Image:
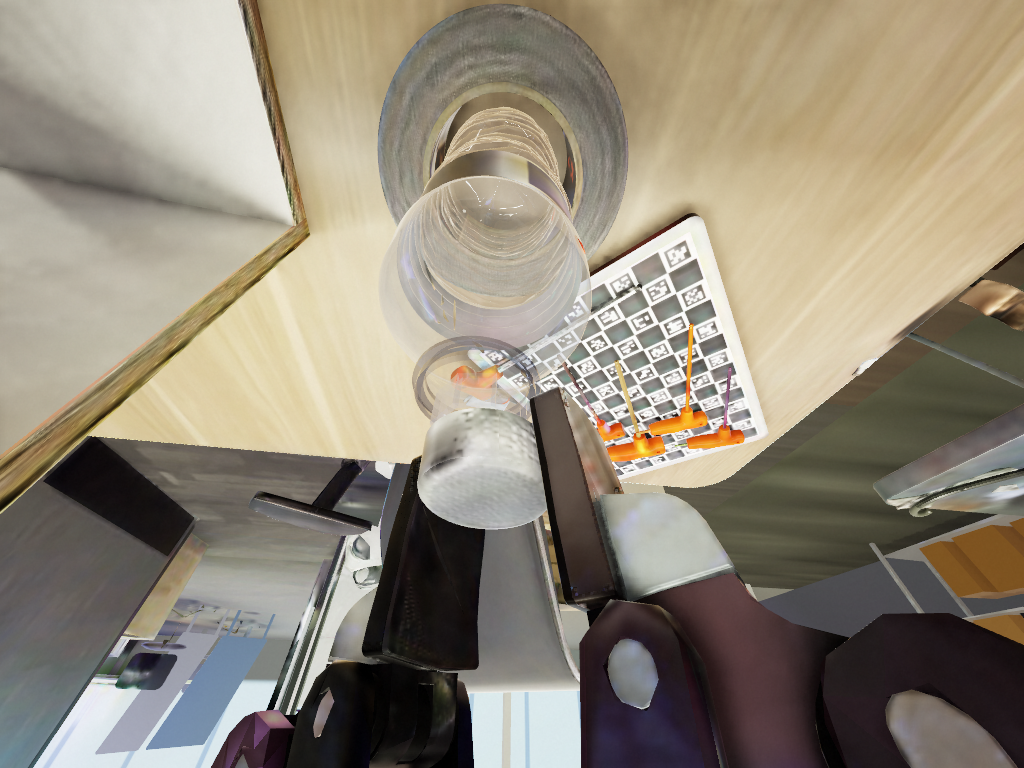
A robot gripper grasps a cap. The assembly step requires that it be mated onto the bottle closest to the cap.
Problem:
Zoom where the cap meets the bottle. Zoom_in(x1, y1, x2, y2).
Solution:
zoom_in(370, 350, 580, 560)
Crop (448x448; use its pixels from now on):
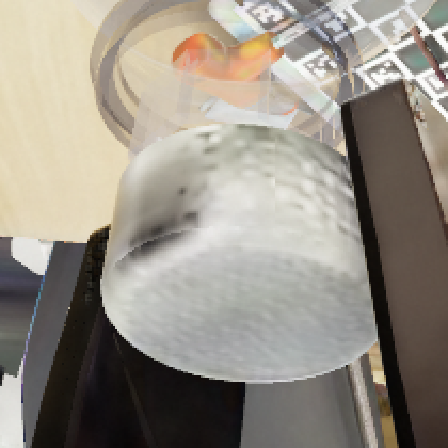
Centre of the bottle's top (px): [236, 177]
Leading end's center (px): [249, 214]
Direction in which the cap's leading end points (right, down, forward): [0.01, -0.66, 0.75]
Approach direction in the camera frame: [0.01, -0.71, 0.70]
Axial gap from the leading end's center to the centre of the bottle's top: 2 mm
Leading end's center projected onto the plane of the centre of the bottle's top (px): [250, 195]
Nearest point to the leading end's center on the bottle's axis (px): [234, 197]
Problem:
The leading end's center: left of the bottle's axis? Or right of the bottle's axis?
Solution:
Right
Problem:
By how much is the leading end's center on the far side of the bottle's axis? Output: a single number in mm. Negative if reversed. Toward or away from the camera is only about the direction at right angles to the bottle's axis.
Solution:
3
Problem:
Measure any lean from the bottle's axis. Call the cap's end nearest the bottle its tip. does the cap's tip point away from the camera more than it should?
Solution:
yes
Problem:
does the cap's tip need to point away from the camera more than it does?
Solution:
no
